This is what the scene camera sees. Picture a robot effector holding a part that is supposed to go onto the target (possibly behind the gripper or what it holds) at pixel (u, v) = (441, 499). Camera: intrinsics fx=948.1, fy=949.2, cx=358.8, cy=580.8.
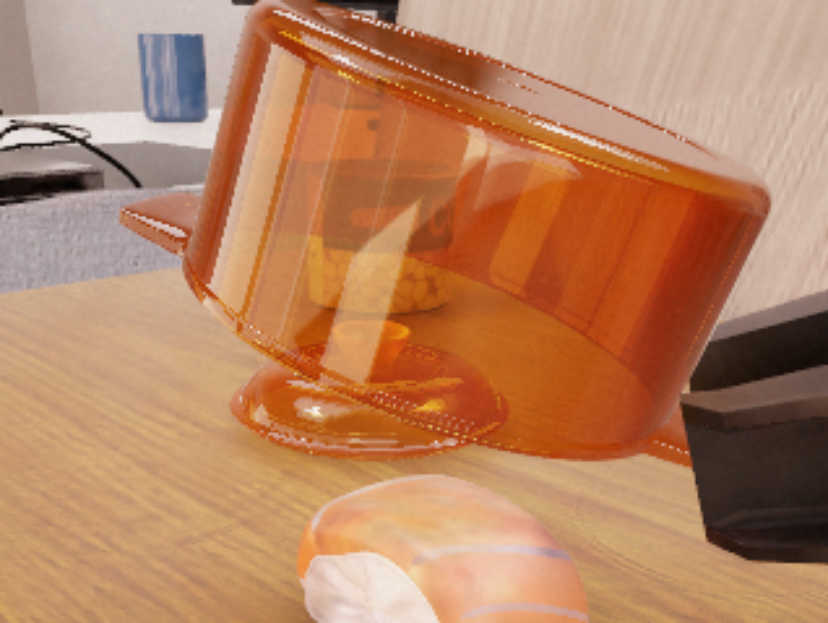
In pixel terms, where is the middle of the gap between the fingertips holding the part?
[696, 441]

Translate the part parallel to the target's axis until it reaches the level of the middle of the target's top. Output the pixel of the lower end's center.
[423, 486]

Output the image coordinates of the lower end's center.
[431, 328]

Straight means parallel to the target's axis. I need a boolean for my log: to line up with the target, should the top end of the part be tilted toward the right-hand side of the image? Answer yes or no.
no

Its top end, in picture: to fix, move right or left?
left

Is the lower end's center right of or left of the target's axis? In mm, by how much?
Left, 3.3 mm

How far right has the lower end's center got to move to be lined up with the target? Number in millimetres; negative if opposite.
+3.3

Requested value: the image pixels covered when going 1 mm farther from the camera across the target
2.3

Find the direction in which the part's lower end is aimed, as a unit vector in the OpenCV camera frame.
[-0.30, 0.79, 0.54]

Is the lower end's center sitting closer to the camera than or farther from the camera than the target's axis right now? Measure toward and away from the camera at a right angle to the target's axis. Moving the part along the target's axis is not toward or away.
Farther

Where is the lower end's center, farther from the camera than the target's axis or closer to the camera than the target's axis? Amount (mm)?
Farther, 5.2 mm

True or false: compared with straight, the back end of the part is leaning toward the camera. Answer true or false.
true

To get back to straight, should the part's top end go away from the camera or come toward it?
Away

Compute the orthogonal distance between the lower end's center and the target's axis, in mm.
6.1 mm
